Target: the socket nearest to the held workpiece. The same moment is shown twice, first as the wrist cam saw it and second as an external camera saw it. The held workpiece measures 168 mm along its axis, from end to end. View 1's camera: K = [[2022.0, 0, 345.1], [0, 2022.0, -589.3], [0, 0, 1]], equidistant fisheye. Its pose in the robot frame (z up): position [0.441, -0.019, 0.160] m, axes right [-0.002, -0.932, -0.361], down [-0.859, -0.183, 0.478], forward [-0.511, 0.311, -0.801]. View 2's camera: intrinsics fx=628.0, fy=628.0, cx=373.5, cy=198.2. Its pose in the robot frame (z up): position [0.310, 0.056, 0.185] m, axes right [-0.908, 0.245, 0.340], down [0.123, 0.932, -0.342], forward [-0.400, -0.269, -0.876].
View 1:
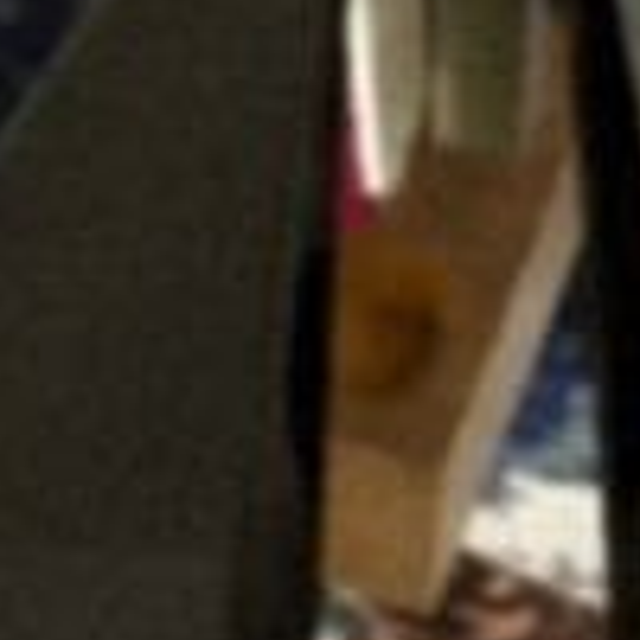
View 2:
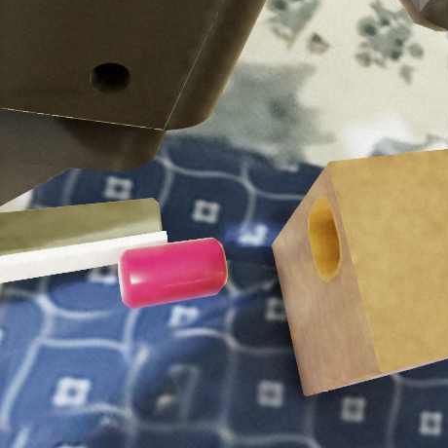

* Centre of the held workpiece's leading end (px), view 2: (221, 265)
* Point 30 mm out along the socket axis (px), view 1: (366, 143)
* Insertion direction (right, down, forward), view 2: [0.91, -0.12, 0.40]
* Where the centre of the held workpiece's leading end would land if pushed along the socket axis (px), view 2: (327, 247)
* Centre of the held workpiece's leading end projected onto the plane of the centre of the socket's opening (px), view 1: (338, 322)
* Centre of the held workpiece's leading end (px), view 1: (336, 182)
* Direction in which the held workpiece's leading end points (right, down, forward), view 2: [0.89, -0.09, 0.45]
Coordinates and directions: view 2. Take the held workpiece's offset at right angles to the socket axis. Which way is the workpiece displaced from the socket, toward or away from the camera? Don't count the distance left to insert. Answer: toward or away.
toward
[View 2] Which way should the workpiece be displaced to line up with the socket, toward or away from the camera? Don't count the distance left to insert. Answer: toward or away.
away
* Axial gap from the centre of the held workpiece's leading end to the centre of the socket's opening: 24.3 mm
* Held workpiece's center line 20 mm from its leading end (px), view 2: (121, 279)
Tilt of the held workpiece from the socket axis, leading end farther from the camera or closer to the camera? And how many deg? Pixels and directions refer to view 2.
3° farther
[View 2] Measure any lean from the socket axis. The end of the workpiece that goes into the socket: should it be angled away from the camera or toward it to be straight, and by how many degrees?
Toward the camera, 3°
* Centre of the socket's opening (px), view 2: (323, 239)
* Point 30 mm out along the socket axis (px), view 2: (191, 260)
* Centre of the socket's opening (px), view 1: (365, 319)
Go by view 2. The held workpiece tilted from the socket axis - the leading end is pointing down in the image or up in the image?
Down
